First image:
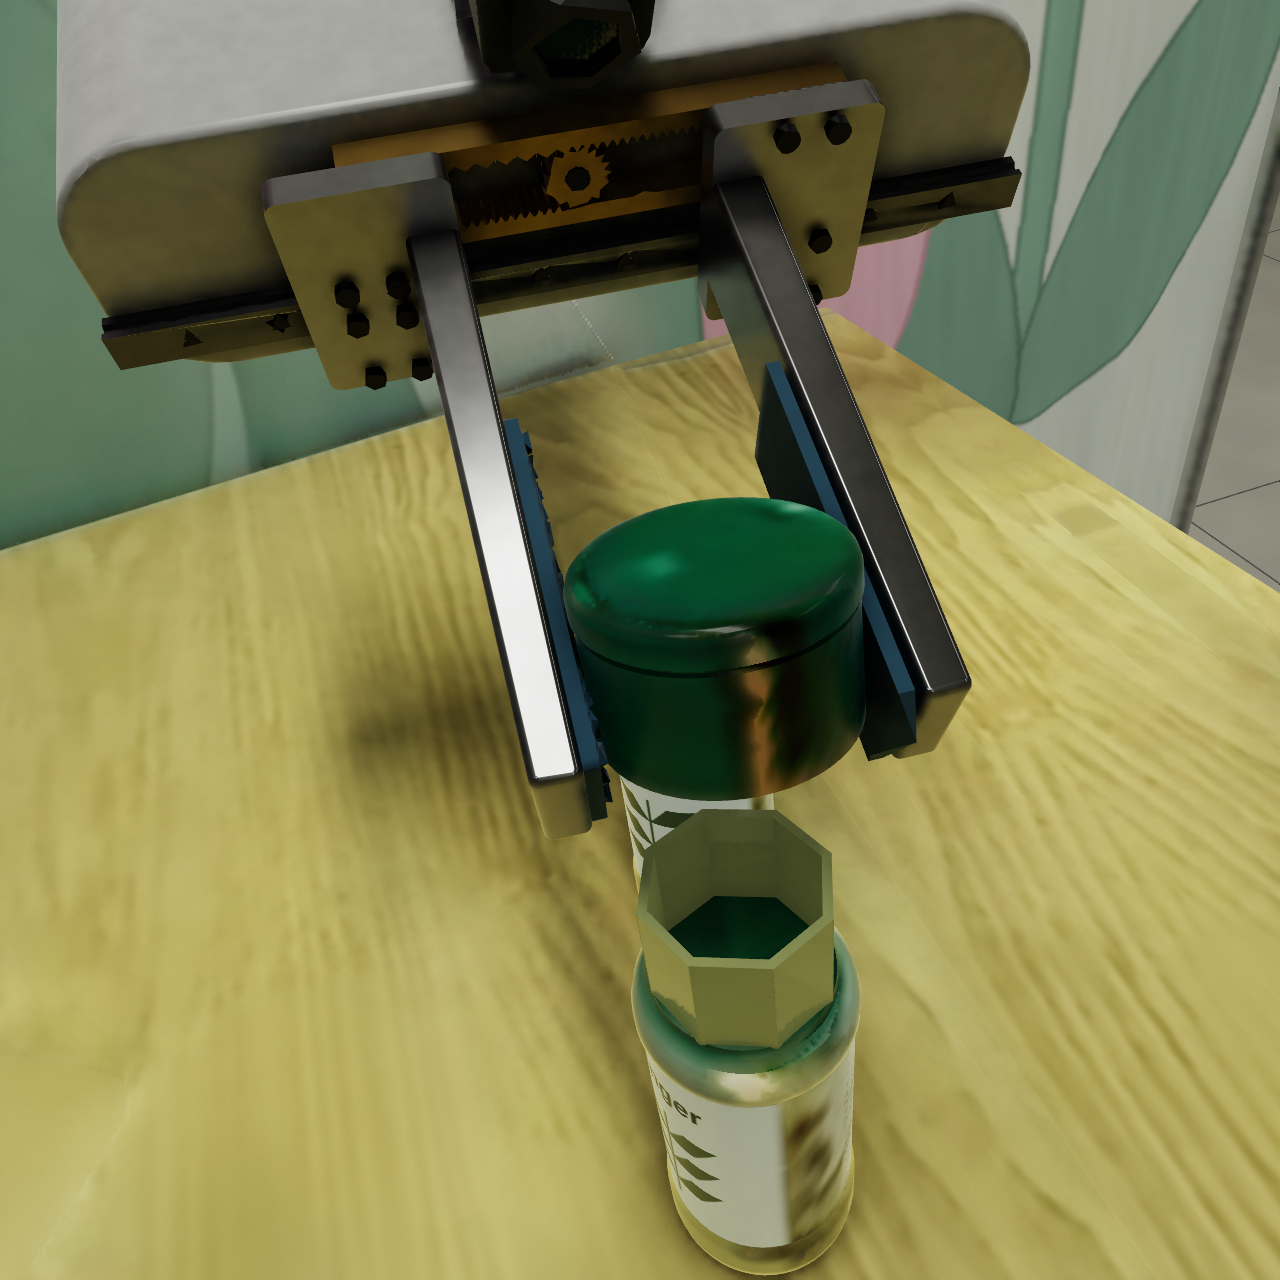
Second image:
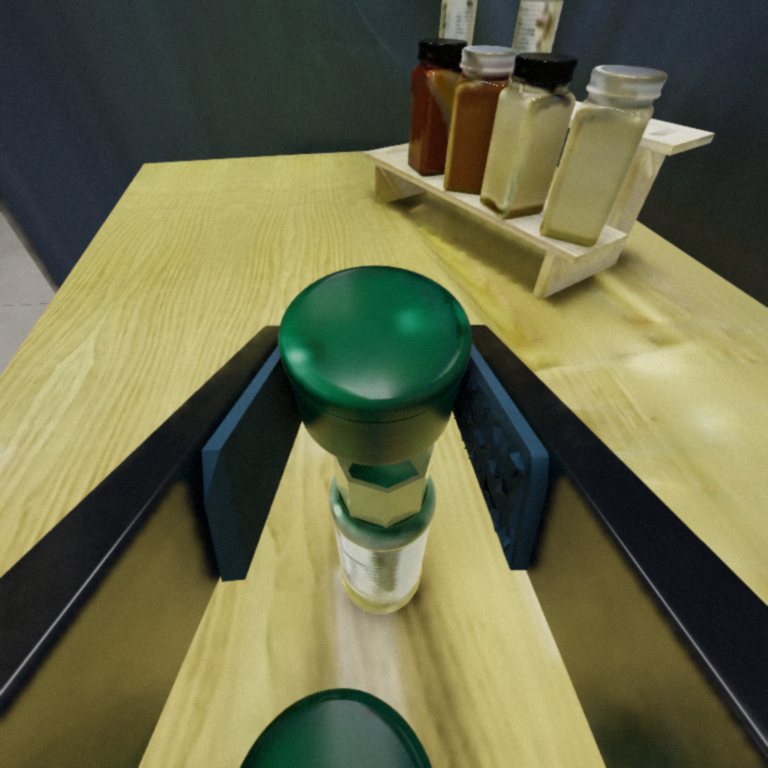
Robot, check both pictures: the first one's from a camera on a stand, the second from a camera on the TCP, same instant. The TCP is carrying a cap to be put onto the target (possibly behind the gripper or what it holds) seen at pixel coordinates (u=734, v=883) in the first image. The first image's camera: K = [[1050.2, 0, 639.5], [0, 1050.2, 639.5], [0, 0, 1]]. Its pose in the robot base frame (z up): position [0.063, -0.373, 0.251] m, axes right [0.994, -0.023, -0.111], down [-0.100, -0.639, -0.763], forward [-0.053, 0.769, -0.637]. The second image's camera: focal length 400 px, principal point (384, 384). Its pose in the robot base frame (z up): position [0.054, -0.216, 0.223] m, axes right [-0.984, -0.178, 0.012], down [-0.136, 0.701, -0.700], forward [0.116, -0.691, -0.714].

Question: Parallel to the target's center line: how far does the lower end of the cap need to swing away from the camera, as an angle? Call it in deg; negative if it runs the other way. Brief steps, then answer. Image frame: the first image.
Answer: Lower end at (728, 715)
20 mm back along its center line: (711, 578)
If it were straight, that would be at (718, 591)
The difference has a component of 15.5 px further from the camera
At about 5.16 px/mm, that's 15.5 / 5.16 = 3.0 mm
Its back end leans asin(3.0 / 20) = 9° that way, so its lower end points nearer to the camera
So: +9
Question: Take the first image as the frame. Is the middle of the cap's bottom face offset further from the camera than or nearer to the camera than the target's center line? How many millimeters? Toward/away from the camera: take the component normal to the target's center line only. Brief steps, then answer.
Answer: The first image: lower end at (728, 715), target at (734, 883)
The second image: lower end at (375, 395), target at (384, 446)
Let g be the gap along the axis, d the offset away from the first image's camera, and s the offset to the right in the first image
s ≈ 1.0 mm
In the first image it looks 20.9 mm out along the axis: 0.6 g + 0.8 d = 20.9
In the second image it looks 11.3 mm out along the axis: 0.58 g - 0.8 d + 0.15 s = 11.3
Solving: g = 27.2 mm, d = 5.8 mm
So: further, 5.8 mm
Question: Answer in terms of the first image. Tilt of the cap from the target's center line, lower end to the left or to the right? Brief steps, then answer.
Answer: Lower end at (728, 715)
20 mm back along its center line: (711, 578)
If it were straight, that would be at (718, 591)
The difference has a component of 5.6 px to the left
At about 8.58 px/mm, that's 5.6 / 8.58 = 0.7 mm
Its back end leans asin(0.7 / 20) = 2° that way, so its lower end points to the right
So: right
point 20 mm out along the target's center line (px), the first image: (726, 787)
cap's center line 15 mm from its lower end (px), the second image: (375, 352)
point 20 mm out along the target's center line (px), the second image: (385, 399)
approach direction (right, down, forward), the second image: [-0.01, 0.70, 0.71]
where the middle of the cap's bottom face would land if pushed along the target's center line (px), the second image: (376, 463)
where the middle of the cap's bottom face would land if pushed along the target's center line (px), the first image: (739, 850)
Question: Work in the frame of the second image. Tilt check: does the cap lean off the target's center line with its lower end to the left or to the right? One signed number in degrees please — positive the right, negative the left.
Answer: 0
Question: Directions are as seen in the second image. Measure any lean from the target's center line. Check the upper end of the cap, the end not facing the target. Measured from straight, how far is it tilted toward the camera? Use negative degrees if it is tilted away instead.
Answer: 9°
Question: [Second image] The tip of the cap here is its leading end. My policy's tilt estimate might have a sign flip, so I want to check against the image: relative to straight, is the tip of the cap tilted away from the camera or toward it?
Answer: The tip is tilted away from the camera.
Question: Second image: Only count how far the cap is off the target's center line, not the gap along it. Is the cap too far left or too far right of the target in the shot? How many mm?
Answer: Left, 2.2 mm
